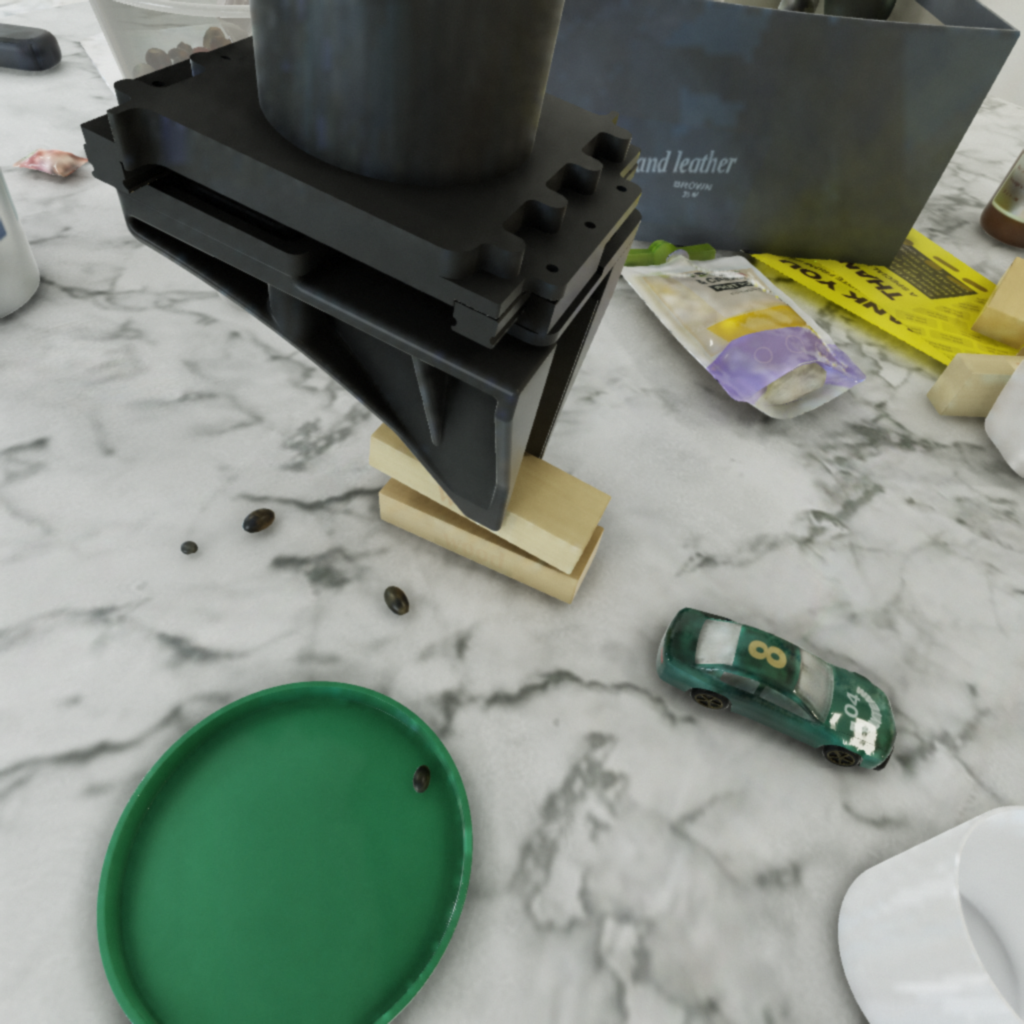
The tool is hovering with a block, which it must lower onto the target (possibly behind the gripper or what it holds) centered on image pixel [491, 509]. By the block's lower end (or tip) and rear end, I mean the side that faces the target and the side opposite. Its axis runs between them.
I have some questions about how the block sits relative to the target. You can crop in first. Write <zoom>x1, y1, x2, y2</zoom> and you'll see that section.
<zoom>230, 260, 690, 720</zoom>
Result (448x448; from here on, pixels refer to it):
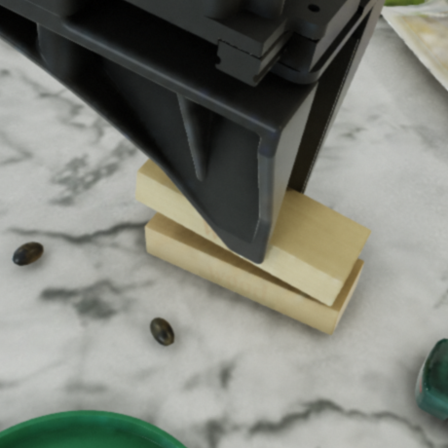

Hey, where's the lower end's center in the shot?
(248, 227)

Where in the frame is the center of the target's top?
(254, 243)

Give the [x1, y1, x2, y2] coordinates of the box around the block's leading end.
[134, 155, 358, 307]

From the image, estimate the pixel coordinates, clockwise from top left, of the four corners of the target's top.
(180, 182), (366, 260), (339, 313), (142, 226)

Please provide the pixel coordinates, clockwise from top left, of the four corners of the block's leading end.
(174, 155), (358, 254), (330, 307), (134, 199)

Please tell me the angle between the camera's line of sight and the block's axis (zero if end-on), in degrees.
37.8

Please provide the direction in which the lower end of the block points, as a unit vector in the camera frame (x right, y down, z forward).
[-0.21, 0.56, 0.80]

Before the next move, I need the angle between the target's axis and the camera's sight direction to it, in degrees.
40.1

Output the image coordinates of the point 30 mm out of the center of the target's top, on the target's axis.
(261, 182)

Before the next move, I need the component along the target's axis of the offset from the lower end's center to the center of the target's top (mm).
8.2

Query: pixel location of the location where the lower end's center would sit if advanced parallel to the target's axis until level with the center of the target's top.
(246, 243)

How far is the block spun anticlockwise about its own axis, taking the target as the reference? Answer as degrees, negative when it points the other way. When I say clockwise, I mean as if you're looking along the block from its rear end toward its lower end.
-0.4

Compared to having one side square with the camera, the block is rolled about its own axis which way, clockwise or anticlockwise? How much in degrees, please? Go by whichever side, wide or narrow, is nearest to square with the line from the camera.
14.2° clockwise

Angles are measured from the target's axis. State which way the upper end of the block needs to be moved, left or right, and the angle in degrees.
Left, 7.1 degrees

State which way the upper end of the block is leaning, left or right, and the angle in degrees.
Right, 7.1 degrees

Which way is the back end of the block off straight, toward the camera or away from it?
Toward the camera, by 4.2°.

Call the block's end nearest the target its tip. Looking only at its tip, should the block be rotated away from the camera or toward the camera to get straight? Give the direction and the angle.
Toward the camera, 4.2°
